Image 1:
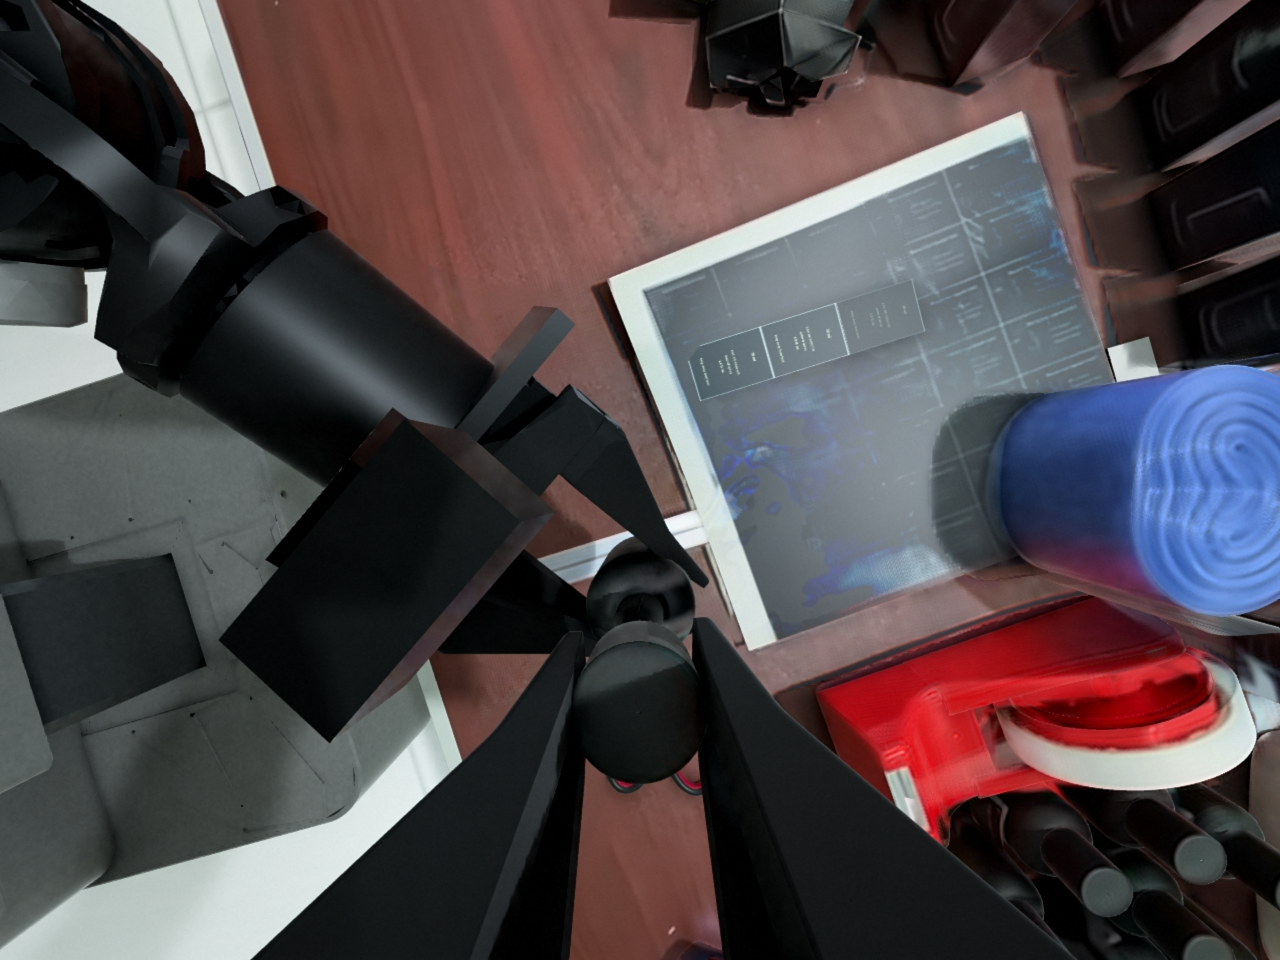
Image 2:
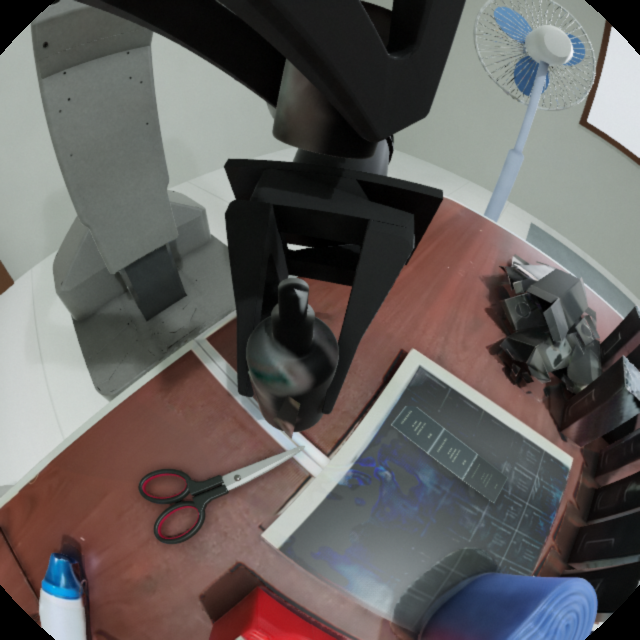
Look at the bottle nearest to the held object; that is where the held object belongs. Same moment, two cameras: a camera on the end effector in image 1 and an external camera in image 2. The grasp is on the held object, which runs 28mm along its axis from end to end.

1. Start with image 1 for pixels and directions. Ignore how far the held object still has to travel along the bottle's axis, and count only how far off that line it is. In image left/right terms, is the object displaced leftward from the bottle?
No
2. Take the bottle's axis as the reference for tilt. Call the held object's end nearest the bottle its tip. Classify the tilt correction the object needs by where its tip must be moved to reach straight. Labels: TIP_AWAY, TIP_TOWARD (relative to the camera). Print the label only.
TIP_TOWARD
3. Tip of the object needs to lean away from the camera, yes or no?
No
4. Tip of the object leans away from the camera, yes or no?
Yes
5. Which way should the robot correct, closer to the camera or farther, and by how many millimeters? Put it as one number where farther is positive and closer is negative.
+5 mm
